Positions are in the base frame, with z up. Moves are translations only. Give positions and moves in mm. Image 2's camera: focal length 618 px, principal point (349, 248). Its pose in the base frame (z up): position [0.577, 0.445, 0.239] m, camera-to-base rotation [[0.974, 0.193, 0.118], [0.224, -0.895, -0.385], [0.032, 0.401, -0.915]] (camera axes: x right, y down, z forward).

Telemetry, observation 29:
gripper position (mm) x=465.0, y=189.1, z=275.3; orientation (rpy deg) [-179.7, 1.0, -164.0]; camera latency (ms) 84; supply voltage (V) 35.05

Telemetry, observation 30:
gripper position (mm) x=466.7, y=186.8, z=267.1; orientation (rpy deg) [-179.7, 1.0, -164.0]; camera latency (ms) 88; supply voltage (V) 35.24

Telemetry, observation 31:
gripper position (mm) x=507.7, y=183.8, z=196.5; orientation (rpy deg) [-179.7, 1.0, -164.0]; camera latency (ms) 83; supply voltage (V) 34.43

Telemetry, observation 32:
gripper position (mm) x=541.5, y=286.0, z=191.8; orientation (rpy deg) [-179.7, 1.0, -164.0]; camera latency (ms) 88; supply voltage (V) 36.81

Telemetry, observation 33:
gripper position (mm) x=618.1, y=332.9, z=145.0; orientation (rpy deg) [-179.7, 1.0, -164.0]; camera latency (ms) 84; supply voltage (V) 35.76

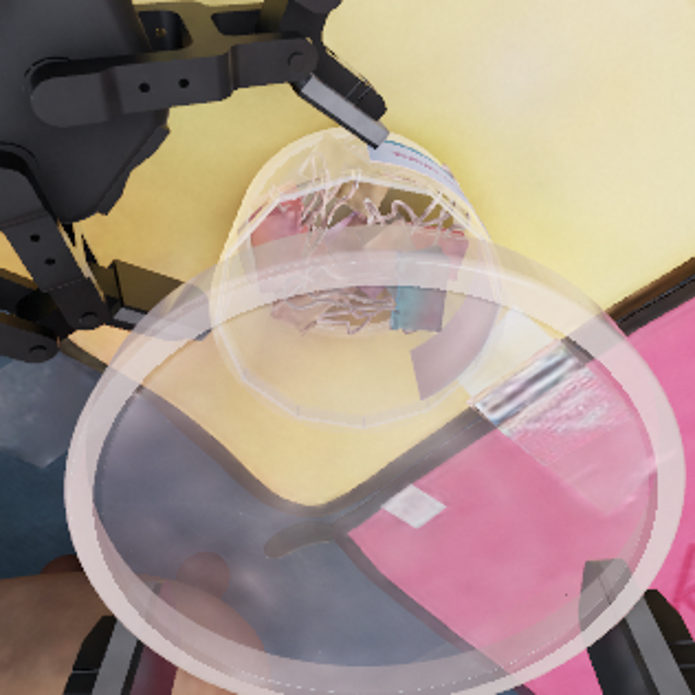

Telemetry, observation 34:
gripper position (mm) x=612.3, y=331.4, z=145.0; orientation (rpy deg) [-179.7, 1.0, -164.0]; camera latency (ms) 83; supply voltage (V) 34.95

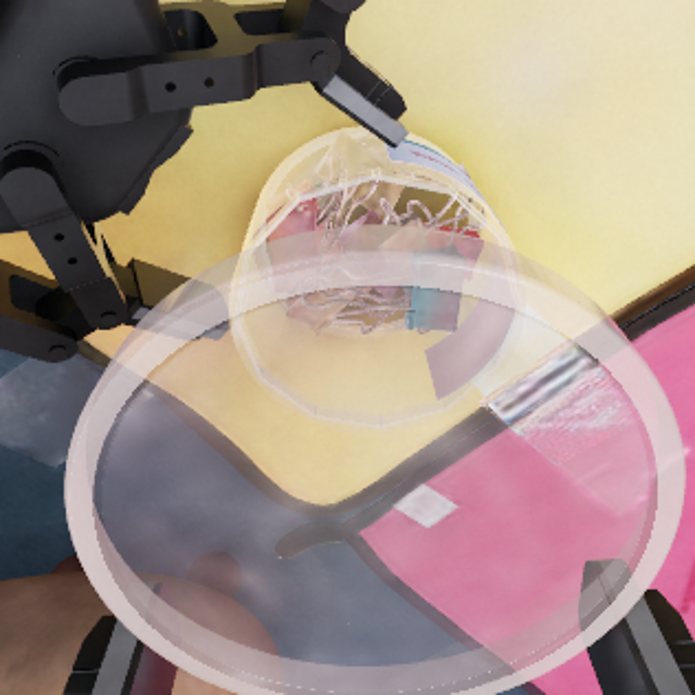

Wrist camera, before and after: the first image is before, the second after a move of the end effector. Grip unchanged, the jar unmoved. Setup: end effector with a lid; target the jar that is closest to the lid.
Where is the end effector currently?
x=612.3, y=331.4, z=145.0
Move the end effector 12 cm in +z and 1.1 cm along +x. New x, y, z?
x=623.3, y=331.4, z=265.0
